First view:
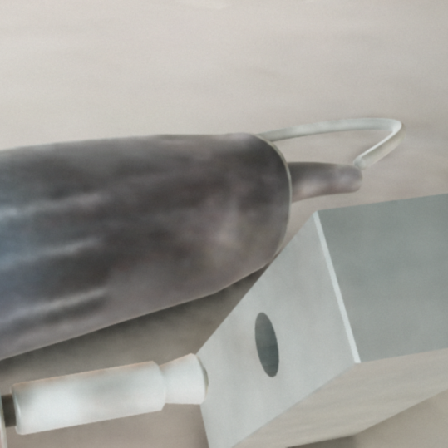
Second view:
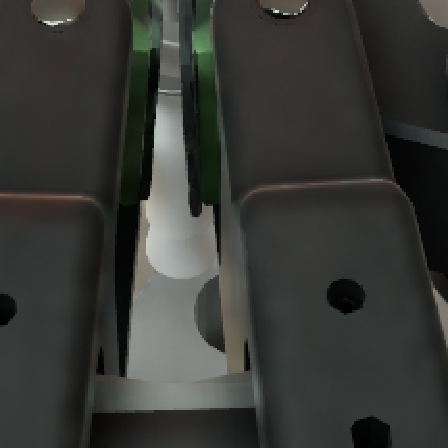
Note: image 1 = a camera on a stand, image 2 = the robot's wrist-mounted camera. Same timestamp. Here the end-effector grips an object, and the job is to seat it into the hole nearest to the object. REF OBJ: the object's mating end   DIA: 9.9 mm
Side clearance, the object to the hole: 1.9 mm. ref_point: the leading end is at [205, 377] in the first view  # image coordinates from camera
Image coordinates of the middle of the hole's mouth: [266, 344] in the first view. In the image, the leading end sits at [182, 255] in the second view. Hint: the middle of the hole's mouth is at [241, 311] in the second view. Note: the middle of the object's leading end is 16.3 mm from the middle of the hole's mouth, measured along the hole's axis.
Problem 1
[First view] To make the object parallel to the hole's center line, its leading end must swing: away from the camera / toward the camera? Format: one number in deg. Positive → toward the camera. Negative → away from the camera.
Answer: -0.1
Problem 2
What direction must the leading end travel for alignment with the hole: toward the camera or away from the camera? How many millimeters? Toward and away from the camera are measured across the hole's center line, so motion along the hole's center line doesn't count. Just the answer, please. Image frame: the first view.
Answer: Away, 7.4 mm
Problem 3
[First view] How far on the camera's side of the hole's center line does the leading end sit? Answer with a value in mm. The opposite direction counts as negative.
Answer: +7.4
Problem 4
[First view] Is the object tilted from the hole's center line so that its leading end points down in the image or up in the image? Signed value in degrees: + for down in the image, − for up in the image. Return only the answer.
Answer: -0.3
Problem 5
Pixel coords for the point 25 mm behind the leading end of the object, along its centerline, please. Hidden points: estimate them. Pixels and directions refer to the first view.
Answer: [80, 398]
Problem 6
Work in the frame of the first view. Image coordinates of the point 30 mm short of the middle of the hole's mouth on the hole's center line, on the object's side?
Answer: [127, 367]
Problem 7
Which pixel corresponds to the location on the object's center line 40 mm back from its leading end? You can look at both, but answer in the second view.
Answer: [178, 48]
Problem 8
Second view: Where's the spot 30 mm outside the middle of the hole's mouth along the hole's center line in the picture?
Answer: [243, 175]
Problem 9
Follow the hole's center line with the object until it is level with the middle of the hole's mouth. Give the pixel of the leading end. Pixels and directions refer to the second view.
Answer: [183, 326]
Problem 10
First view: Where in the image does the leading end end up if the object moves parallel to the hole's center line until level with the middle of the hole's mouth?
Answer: [282, 364]
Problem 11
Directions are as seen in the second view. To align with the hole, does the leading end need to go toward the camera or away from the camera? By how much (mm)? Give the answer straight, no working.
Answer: Away, 2.3 mm
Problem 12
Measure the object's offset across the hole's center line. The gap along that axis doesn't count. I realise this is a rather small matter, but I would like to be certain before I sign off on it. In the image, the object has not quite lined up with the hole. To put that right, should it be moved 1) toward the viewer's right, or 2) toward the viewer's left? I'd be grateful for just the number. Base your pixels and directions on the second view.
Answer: 1
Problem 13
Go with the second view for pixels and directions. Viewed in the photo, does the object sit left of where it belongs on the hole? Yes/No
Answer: Yes
